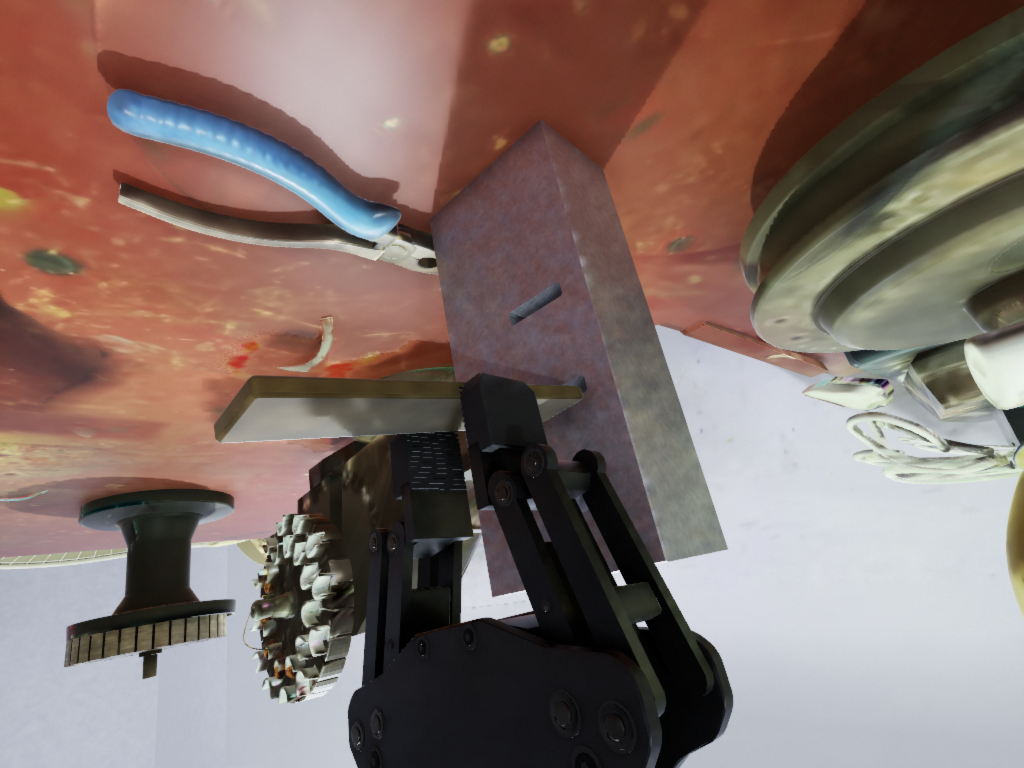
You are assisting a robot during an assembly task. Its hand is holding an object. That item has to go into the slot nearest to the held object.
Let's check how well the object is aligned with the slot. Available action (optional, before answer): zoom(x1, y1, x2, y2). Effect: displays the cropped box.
zoom(240, 130, 670, 560)
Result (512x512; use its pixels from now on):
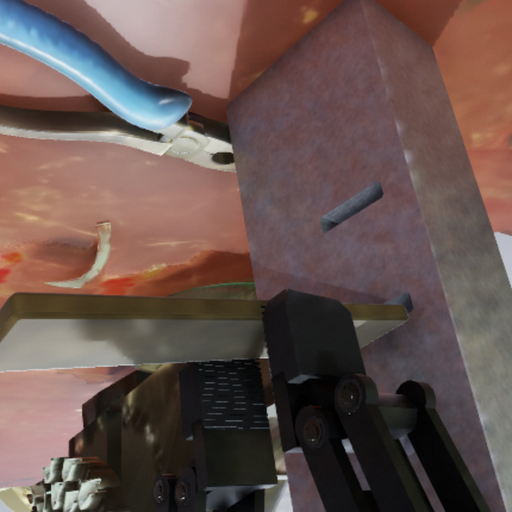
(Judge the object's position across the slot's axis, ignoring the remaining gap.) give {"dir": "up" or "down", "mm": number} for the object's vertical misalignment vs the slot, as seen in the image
{"dir": "down", "mm": 3.3}
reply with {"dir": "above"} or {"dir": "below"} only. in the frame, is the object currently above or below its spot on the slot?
{"dir": "below"}
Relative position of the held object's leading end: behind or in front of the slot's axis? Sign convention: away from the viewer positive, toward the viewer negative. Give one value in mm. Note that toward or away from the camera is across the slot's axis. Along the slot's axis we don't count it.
-3.8
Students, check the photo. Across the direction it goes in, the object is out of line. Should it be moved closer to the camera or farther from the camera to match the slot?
Farther
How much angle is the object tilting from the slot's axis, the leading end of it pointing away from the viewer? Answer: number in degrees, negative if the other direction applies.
-1
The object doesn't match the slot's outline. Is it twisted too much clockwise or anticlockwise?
anticlockwise
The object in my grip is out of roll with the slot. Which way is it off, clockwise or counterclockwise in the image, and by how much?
Counterclockwise, by 4°.
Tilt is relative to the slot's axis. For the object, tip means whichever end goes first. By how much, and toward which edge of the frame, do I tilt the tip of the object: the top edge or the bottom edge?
7° toward the bottom edge
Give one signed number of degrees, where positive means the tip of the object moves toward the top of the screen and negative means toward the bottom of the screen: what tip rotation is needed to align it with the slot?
-7
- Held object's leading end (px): (378, 329)
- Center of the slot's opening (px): (376, 317)
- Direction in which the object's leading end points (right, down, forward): [0.70, 0.02, 0.71]
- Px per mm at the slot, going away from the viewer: 2.9
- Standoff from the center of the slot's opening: 3.2 mm
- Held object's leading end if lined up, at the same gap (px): (369, 315)
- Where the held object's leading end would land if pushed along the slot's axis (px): (385, 331)
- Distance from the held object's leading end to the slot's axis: 5.0 mm
